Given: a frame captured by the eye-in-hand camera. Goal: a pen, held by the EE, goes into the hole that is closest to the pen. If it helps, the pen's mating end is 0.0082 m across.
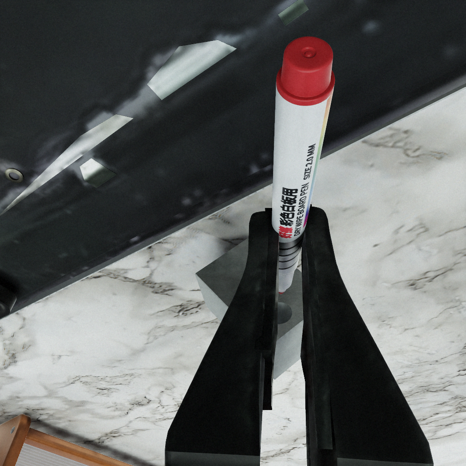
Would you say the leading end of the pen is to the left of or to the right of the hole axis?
Right
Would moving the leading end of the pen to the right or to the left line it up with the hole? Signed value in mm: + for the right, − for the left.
-2.3
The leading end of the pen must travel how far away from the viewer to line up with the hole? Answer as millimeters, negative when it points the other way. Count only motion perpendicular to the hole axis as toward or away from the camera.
+0.2
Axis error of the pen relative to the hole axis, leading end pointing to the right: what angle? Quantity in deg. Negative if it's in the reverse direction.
-4.6
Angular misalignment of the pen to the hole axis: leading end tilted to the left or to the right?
Left
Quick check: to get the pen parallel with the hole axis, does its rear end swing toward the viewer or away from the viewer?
Away
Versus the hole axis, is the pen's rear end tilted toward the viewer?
Yes
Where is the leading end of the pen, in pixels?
(280,292)
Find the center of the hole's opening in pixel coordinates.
(279,313)
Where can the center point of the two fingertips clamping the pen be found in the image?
(286,241)
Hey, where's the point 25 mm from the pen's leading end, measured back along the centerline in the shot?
(283,273)
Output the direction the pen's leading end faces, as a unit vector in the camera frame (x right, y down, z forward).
[0.06, 0.43, 0.90]
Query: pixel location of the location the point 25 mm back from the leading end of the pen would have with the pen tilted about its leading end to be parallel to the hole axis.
(275,255)
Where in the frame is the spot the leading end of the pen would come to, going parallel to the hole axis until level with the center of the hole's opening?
(283,312)
